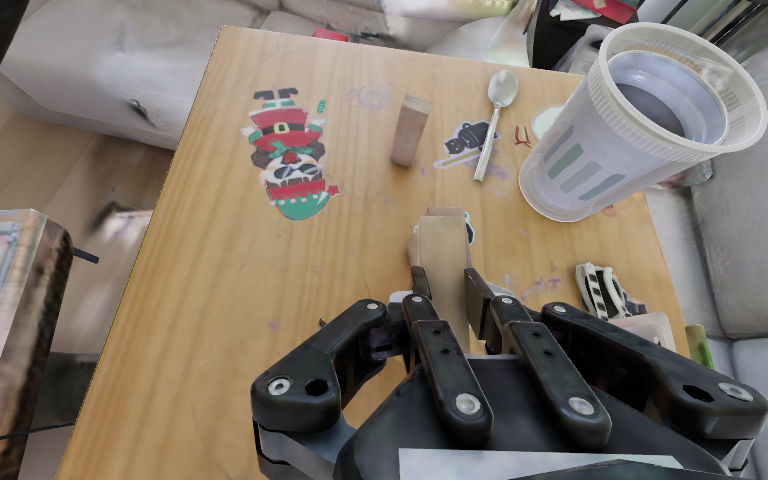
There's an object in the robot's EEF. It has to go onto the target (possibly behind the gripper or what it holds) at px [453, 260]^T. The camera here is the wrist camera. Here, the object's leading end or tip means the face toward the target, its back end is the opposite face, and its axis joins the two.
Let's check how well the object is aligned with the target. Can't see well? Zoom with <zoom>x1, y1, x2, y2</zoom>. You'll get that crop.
<zoom>290, 160, 600, 470</zoom>
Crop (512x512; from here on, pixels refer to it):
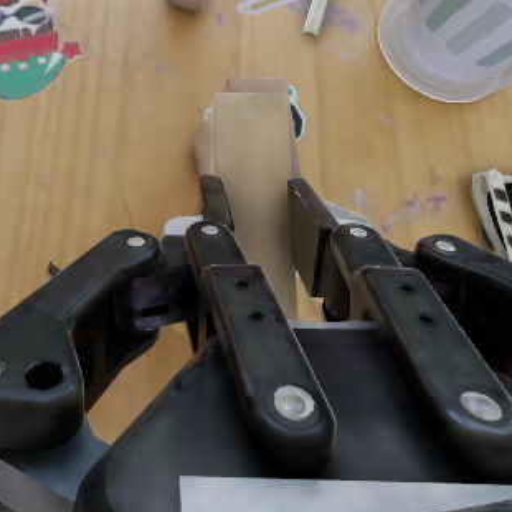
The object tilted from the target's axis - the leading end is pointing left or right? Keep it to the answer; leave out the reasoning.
right
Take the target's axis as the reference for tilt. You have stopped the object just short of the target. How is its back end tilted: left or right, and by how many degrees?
Left, 7.3°
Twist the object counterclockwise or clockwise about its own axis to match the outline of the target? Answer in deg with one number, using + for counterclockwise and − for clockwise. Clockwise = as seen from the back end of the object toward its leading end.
3.7
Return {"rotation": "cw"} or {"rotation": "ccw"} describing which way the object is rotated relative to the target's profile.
{"rotation": "cw"}
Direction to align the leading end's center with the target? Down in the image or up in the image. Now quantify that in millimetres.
19.0 mm up
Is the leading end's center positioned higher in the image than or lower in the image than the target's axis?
lower
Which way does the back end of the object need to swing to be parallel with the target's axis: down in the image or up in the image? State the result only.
up
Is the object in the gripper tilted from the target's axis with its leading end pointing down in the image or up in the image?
up
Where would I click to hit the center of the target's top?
(269,165)
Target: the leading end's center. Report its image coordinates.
(246,209)
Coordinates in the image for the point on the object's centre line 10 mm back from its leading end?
(251,205)
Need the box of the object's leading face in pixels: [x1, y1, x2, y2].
[210, 105, 287, 325]
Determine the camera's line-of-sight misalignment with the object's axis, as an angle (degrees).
11.4
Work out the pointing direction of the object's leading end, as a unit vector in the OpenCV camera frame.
[0.01, 0.26, 0.96]
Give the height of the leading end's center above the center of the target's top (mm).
7.7
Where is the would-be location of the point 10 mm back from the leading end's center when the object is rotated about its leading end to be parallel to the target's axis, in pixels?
(255,202)
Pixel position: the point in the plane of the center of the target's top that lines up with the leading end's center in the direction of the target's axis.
(240,213)
